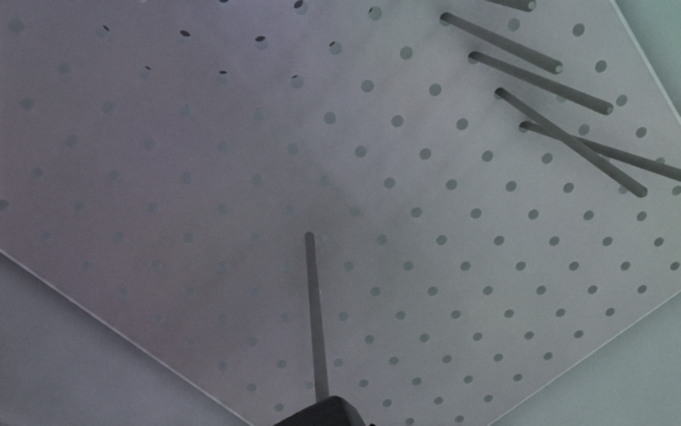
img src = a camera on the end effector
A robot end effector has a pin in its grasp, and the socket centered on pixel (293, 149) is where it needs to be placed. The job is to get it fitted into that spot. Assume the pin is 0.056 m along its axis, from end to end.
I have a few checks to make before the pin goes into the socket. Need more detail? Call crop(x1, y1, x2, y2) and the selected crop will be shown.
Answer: crop(220, 120, 450, 350)
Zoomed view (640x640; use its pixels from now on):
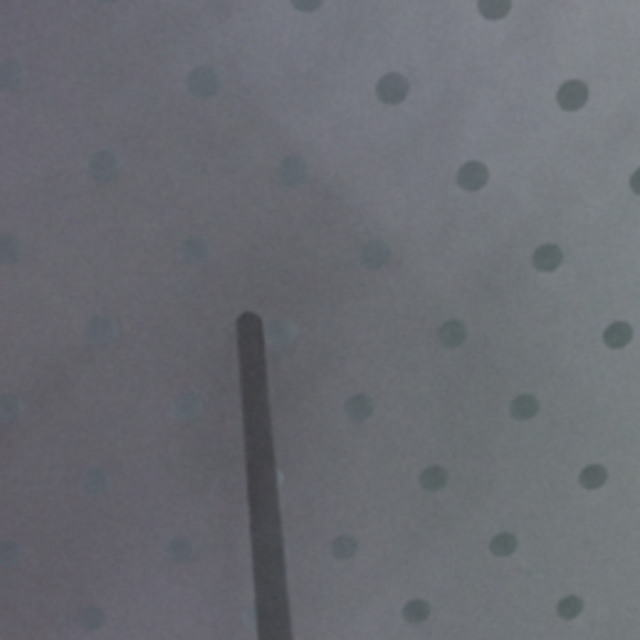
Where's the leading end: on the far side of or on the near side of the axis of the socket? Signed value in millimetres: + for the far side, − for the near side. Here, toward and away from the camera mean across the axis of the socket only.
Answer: 8.6
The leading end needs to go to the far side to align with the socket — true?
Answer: No
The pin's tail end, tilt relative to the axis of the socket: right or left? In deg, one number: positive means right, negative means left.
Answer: -5
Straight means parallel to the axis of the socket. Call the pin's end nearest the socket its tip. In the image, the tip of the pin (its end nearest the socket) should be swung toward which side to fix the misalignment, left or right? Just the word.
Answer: left
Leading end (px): x=248, y=319
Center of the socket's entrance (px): x=204, y=82
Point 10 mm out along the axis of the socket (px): x=218, y=133
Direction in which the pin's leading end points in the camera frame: [-0.09, -0.45, 0.89]
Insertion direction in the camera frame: [-0.16, -0.44, 0.88]
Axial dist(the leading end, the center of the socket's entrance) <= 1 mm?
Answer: No
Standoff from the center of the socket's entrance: 20.6 mm
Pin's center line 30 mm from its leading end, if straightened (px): x=321, y=607
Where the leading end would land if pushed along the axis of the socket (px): x=215, y=190
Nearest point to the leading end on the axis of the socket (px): x=236, y=197
